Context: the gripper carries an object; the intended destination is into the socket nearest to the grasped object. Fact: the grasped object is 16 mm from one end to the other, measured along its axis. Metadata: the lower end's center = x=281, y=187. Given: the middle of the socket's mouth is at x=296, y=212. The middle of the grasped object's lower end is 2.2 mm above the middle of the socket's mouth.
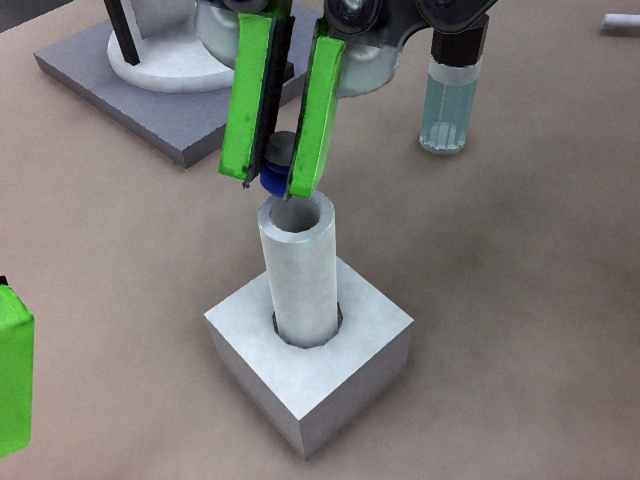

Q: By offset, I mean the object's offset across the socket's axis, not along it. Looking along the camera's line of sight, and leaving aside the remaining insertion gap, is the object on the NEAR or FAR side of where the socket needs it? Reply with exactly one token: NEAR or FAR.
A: FAR

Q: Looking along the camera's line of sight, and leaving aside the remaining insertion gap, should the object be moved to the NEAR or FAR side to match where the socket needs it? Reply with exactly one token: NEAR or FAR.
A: NEAR

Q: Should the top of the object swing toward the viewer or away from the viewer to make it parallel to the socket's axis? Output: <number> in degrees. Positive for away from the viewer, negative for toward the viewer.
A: -6

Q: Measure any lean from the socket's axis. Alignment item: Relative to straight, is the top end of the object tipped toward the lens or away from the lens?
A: The top end is tipped 6° away from the lens.

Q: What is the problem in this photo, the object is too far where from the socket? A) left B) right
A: A

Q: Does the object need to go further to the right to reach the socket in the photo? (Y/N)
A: Y

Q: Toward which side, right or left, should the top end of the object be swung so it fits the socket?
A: left

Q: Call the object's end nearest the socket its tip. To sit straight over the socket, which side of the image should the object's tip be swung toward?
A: Right
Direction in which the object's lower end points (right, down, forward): [-0.14, 0.73, 0.67]
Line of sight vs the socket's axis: 44°
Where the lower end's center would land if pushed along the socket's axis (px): x=282, y=192
